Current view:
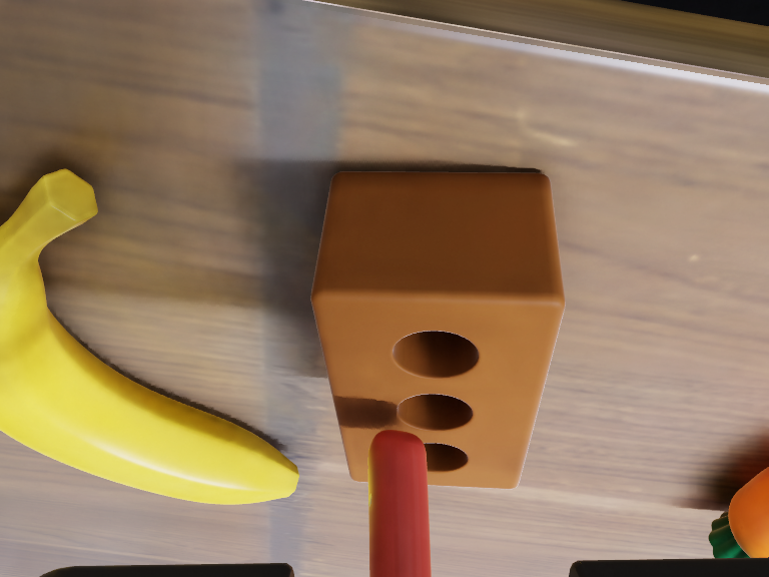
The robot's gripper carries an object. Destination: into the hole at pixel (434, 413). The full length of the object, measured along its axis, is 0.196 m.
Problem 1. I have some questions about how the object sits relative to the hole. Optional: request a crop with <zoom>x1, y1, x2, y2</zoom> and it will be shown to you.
<zoom>280, 287, 570, 577</zoom>
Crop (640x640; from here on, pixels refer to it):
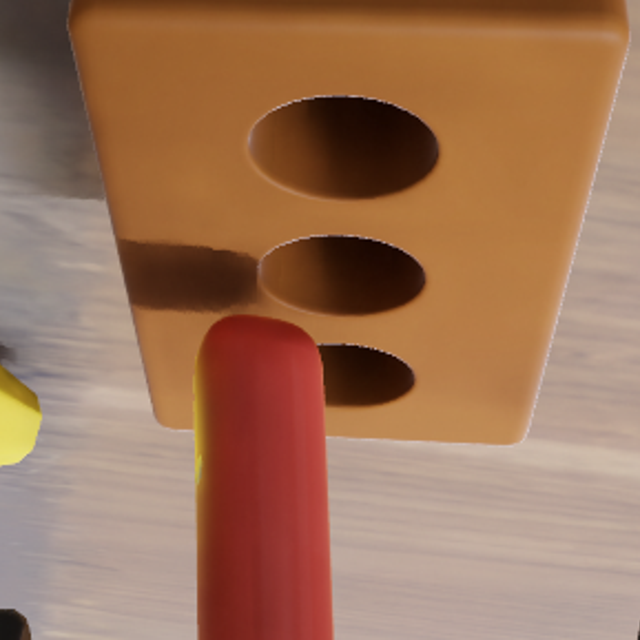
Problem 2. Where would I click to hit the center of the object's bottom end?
(256, 327)
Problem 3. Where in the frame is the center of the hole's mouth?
(340, 277)
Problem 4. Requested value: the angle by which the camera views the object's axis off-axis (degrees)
62
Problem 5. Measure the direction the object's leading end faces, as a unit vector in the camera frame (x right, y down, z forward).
[0.06, -0.77, 0.64]
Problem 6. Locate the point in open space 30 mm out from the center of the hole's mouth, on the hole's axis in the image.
(334, 525)
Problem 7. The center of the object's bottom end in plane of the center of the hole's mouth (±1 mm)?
No
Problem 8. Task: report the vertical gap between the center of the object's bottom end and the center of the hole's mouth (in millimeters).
6.1
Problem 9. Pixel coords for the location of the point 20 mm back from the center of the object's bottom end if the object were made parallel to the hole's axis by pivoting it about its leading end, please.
(246, 491)
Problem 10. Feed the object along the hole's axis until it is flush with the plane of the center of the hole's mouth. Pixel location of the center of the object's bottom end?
(259, 281)
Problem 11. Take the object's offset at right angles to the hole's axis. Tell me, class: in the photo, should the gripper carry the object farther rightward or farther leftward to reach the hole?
It should carry it farther rightward.
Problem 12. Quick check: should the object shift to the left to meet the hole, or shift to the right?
It should shift to the right.
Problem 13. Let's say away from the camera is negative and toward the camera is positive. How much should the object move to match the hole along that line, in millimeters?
+2.1 mm
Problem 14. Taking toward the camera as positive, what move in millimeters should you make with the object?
2.1 mm
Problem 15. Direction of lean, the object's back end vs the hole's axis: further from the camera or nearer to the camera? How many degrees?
1° nearer
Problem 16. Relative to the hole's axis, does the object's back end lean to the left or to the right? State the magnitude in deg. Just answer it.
0°
